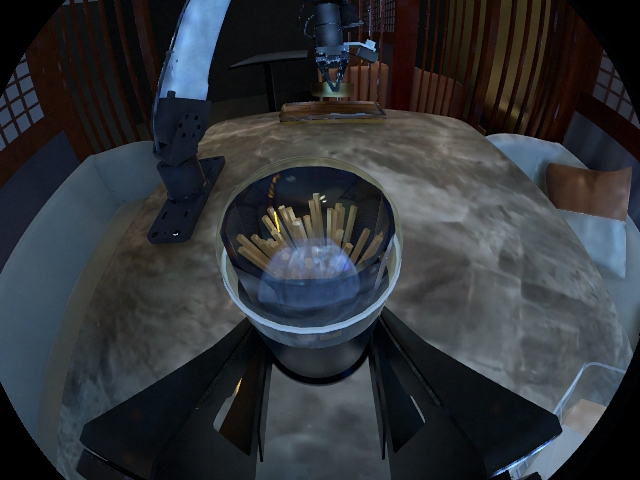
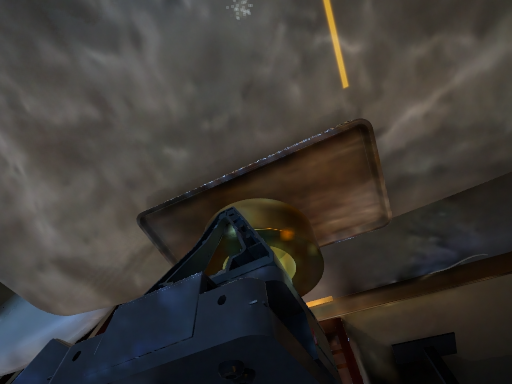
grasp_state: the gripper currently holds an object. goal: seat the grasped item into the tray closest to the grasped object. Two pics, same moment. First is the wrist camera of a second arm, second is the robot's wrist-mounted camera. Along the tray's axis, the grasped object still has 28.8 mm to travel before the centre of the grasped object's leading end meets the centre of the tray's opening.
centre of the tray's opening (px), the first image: [331, 106]
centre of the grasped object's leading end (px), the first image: [332, 95]
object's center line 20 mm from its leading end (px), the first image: [332, 87]
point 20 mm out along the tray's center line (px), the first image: [331, 99]
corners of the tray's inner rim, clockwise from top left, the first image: [284, 103], [375, 101], [385, 114], [279, 116]
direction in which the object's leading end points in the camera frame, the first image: [0.01, 0.78, 0.62]
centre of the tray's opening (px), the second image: [260, 220]
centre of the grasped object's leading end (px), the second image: [258, 241]
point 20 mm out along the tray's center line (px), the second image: [259, 232]
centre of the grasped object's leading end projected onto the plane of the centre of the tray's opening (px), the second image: [259, 224]
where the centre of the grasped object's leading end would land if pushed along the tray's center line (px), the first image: [332, 106]
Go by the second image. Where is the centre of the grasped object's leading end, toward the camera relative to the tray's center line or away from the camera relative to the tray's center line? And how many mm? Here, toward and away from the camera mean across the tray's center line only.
4.5 mm away
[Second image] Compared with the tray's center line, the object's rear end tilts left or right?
right
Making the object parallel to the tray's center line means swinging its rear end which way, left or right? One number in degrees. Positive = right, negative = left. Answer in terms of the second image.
-3
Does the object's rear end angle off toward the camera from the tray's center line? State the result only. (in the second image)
no
